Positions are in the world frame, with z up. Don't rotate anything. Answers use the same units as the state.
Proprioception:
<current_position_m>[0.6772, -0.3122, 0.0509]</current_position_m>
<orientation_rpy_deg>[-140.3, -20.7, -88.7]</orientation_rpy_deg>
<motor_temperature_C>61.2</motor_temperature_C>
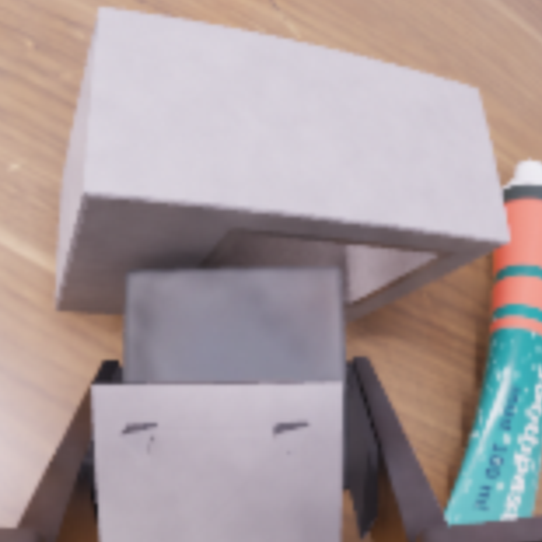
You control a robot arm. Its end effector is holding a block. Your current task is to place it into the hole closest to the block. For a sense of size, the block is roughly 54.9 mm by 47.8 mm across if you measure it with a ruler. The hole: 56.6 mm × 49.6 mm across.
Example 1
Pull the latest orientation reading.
[-140.3, -20.7, -88.7]
